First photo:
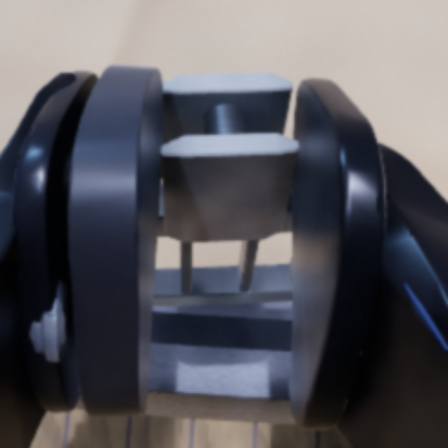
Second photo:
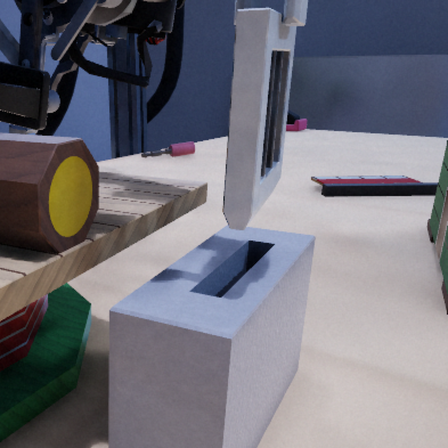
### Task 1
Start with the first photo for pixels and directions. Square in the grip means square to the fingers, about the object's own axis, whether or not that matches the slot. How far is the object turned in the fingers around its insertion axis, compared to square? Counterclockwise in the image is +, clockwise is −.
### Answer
5°
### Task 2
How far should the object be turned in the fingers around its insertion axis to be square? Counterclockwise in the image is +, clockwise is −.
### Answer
-5°
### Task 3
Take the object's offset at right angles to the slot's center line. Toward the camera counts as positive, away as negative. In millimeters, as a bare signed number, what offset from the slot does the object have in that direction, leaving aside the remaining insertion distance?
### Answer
-2
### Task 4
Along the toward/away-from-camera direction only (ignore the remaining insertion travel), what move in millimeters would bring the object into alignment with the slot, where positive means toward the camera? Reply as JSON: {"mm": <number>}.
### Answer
{"mm": 2}
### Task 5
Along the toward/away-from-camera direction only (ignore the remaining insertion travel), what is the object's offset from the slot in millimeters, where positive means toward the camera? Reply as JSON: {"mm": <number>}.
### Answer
{"mm": -2}
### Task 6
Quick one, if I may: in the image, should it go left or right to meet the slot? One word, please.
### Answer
right
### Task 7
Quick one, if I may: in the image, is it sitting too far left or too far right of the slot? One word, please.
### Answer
left
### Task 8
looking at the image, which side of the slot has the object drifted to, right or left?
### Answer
left
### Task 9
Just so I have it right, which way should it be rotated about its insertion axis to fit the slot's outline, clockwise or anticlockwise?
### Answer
Clockwise
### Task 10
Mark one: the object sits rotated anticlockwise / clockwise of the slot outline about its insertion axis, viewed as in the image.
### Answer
anticlockwise
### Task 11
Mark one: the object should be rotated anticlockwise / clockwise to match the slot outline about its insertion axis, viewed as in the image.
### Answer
clockwise
